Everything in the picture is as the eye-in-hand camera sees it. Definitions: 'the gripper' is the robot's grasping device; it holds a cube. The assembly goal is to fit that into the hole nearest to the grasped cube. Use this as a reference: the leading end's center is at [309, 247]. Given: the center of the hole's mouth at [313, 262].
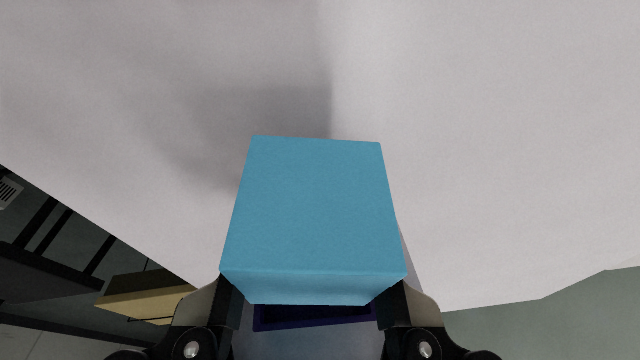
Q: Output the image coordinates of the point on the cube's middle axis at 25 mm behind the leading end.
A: [311, 229]
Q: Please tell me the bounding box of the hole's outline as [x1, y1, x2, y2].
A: [259, 219, 371, 324]
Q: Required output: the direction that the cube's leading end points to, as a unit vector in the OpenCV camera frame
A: [-0.08, 0.59, 0.80]
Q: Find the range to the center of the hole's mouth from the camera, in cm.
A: 15.6 cm
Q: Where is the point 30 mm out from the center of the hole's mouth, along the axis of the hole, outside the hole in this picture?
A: [317, 239]
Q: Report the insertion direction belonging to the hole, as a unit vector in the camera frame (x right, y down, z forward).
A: [-0.11, 0.67, 0.74]
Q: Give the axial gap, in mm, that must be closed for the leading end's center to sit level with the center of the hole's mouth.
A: 14.1 mm
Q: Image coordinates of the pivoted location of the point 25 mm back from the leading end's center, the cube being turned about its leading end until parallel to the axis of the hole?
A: [313, 225]
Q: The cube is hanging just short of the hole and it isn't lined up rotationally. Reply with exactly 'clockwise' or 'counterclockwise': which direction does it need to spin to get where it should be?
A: counterclockwise
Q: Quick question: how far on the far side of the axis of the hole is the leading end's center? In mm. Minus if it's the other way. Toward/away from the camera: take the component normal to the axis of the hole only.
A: 2.6
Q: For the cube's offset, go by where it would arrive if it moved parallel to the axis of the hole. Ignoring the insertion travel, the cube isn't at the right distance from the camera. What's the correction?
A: Bring it closer to the camera.
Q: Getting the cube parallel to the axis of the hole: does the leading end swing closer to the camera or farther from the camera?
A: Closer
